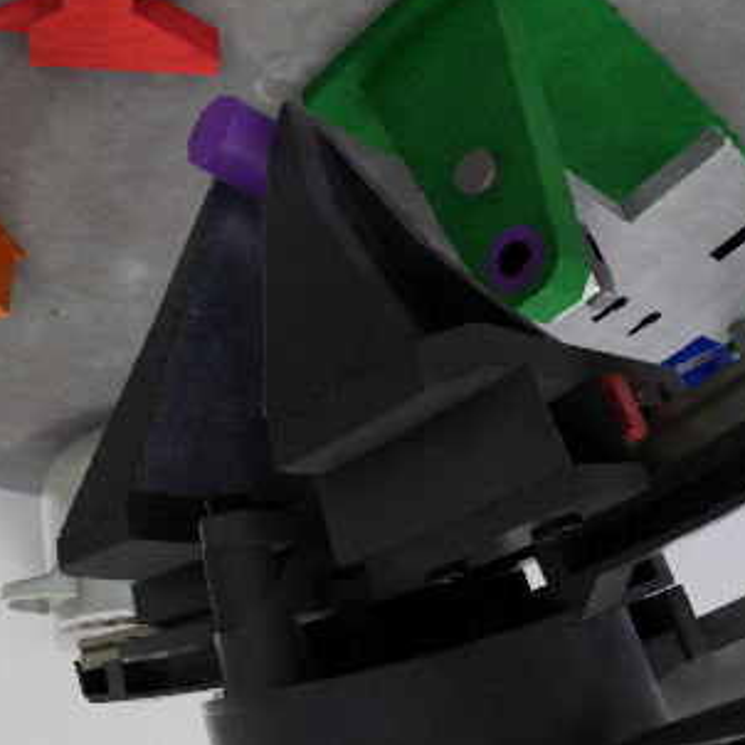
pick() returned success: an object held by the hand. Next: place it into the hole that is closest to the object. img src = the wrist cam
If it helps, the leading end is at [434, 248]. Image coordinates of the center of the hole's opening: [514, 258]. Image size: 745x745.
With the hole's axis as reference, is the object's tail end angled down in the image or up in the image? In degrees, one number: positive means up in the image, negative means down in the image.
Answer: 2
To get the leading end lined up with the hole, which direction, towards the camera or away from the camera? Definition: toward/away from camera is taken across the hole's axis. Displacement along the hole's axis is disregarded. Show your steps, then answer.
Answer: Leading end at [434, 248], hole at [514, 258]
Gap along the axis ≈ 29.6 mm
Pushed straight in, it lands at [512, 281]
Its miss has a component of 7.8 px towards the camera
Scale that way ≈ 2.94 px/mm
Offset = 7.8 / 2.94 = 2.7 mm
So: Away
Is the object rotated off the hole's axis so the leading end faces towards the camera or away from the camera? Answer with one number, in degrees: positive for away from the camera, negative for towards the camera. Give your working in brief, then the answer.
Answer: Leading end at [434, 248]
50 mm back along its center line: [264, 159]
If it were straight, that would be at [257, 167]
The difference has a component of 3.2 px towards the camera
At about 2.54 px/mm, that's 3.2 / 2.54 = 1.3 mm
Its tail end leans asin(1.3 / 50) = 1° that way, so its leading end points away from the camera
So: 1
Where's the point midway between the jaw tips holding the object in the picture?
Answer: [266, 133]
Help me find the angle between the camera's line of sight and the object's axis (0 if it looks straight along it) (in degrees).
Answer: 45°
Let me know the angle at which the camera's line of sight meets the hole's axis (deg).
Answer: 41°
